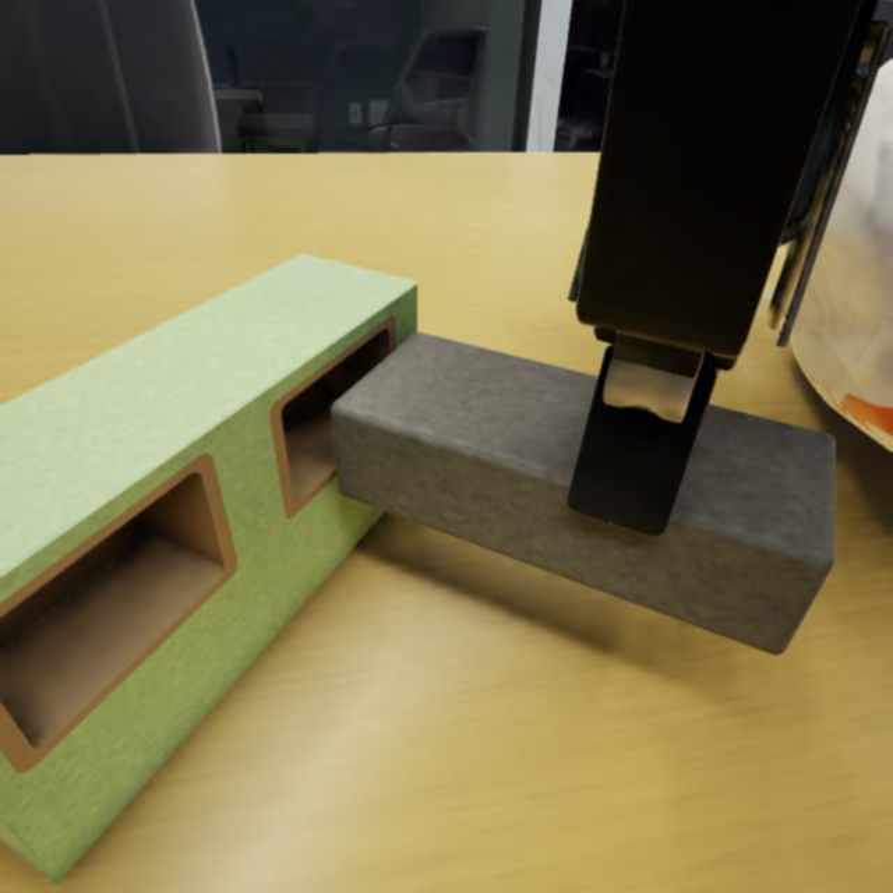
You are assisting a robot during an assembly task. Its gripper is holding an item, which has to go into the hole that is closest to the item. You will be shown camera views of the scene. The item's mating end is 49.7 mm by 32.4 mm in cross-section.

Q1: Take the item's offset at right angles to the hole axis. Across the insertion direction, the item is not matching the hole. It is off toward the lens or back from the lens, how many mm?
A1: Back from the lens, 14.0 mm.
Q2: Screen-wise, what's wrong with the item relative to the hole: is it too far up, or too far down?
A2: It's too far up on the screen.
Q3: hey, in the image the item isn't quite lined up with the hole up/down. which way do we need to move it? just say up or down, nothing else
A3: down
